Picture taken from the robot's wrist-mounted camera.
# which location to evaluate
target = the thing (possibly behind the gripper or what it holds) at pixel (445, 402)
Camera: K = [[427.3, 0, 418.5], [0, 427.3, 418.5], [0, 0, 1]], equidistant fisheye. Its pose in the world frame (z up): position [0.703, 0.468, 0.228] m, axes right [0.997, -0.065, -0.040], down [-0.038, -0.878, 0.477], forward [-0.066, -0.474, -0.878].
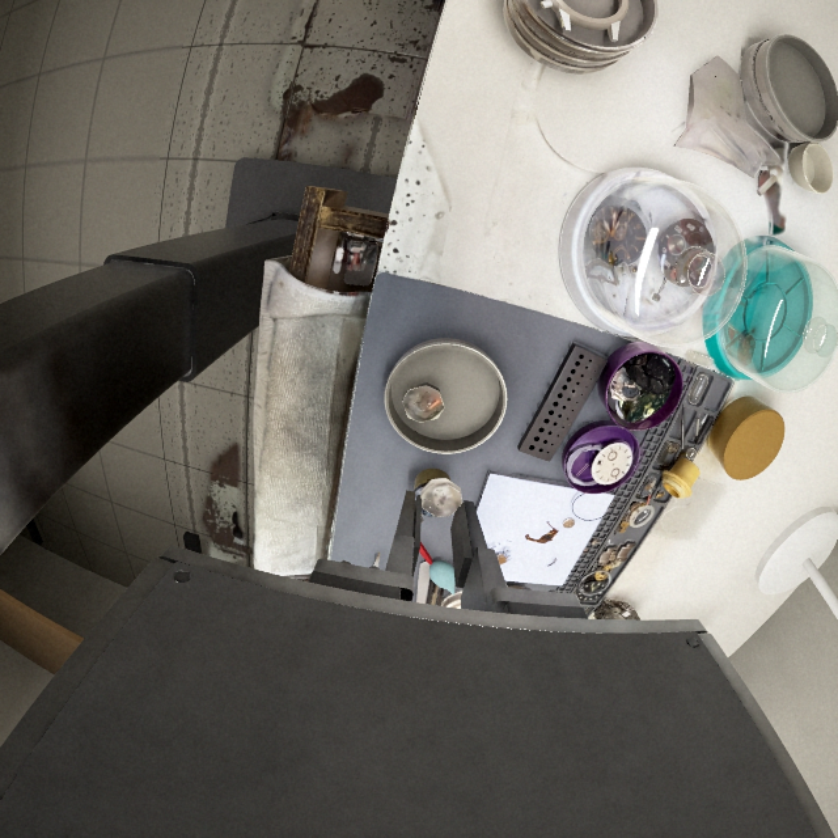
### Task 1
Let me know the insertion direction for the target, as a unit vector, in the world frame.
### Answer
[0.00, 0.00, -1.00]
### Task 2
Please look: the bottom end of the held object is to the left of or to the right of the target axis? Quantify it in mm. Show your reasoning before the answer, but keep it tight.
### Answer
Leading end at x=441, y=495, target at x=445, y=402
Gap along the axis ≈ 68.9 mm
Pushed straight in, it lands at x=440, y=418
Its miss has a component of 5.5 px to the left
Scale that way ≈ 1.79 px/mm
Offset = 5.5 / 1.79 = 3.1 mm
Answer: Left, 3.1 mm
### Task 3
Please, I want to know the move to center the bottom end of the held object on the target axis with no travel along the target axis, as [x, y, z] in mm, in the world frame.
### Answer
[3.3, 9.9, 0.0]
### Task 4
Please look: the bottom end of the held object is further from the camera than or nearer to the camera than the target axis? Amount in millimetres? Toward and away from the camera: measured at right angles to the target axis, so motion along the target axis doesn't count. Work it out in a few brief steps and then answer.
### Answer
Leading end at x=441, y=495, target at x=445, y=402
Gap along the axis ≈ 68.9 mm
Pushed straight in, it lands at x=440, y=418
Its miss has a component of 15.9 px further from the camera
Scale that way ≈ 1.59 px/mm
Offset = 15.9 / 1.59 = 10.0 mm
Answer: Further, 10.0 mm
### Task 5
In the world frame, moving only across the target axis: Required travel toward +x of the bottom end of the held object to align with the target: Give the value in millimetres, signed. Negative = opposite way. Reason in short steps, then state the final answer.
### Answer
Move to the right ≈ 3.1 mm, along [1.00, -0.02, 0.00]
Move further from the camera ≈ -10.0 mm, along [-0.02, -1.00, 0.00]
x: 3.1 × 1.0 + -10.0 × -0.02 = 3.3 mm
Answer: 3.3
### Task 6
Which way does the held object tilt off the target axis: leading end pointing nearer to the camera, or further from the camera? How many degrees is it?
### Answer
Further, 4 degrees
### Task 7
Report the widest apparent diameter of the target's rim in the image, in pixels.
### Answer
115 px
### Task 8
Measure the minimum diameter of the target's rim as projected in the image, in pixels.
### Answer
103 px
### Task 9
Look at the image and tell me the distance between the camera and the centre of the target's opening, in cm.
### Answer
23.7 cm
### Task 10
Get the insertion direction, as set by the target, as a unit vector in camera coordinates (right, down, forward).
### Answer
[0.04, -0.48, 0.88]
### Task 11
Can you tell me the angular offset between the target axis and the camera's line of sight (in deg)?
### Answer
26 degrees
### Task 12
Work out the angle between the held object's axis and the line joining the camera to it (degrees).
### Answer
34 degrees
